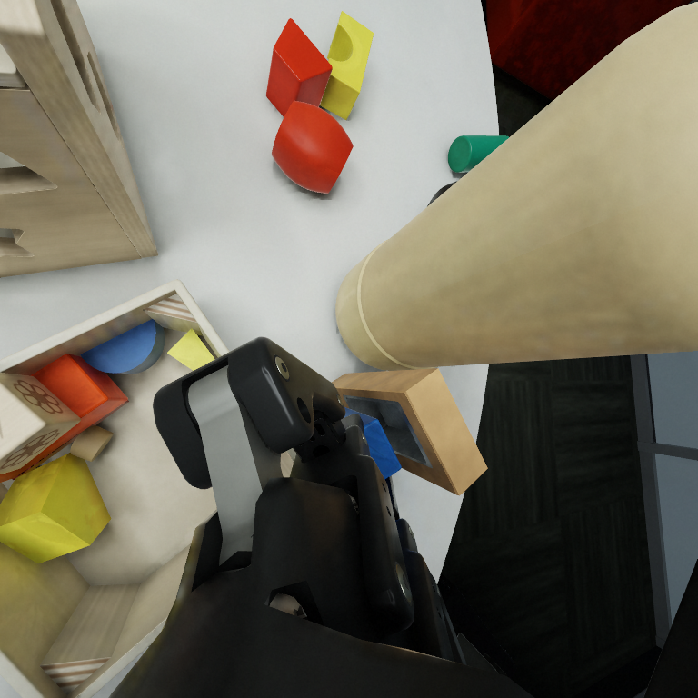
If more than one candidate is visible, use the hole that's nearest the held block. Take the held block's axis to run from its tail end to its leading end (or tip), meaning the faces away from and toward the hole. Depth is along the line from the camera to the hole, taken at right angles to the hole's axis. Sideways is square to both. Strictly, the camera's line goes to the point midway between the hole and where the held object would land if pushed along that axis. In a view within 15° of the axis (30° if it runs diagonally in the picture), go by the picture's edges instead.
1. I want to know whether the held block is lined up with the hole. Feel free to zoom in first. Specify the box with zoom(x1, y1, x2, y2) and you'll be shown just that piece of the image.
zoom(300, 340, 470, 510)
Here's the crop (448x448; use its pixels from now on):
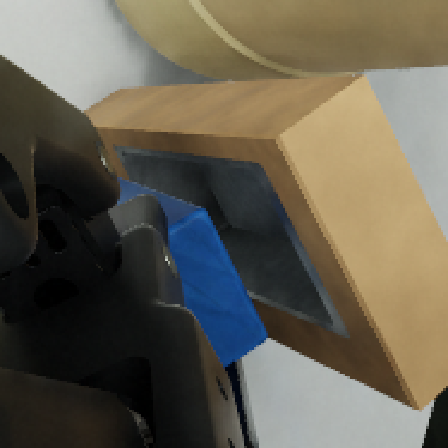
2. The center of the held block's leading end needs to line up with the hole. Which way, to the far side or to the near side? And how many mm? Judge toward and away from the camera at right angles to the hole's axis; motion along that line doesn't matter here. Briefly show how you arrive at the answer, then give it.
Leading end at [184, 244], hole at [210, 225]
Gap along the axis ≈ 4.5 mm
Pushed straight in, it lands at [199, 233]
Its miss has a component of 14.1 px to the far side
Scale that way ≈ 1.46 px/mm
Offset = 14.1 / 1.46 = 9.7 mm
So: Near side, 9.7 mm
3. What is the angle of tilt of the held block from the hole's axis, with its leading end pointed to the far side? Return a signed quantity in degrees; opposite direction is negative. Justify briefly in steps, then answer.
Leading end at [184, 244]
10 mm back along its center line: [146, 267]
If it were straight, that would be at [149, 270]
The difference has a component of 0.9 px to the far side
At about 1.12 px/mm, that's 0.9 / 1.12 = 0.8 mm
Its tail end leans asin(0.8 / 10) = 5° that way, so its leading end points to the near side
So: -5
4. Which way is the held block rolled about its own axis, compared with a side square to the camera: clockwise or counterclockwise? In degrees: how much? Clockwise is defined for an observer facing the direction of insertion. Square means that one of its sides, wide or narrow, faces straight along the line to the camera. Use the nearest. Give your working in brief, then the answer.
Across its leading end, its midline runs from [155, 188] to [212, 300]
Square to the camera, that would run from [150, 188] to [218, 302]
So it's rolled about 19° clockwise
So: Clockwise, 19°
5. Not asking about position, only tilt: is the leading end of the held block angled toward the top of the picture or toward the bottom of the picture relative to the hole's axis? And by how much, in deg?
Down, 4°
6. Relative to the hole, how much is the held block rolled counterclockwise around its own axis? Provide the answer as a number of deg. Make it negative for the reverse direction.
2
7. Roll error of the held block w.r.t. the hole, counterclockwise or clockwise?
Counterclockwise
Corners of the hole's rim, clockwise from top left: [119, 151], [254, 170], [335, 326], [179, 263]
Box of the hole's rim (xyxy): [119, 151, 335, 326]
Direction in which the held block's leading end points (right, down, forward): [0.85, -0.44, 0.29]
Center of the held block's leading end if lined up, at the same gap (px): [194, 236]
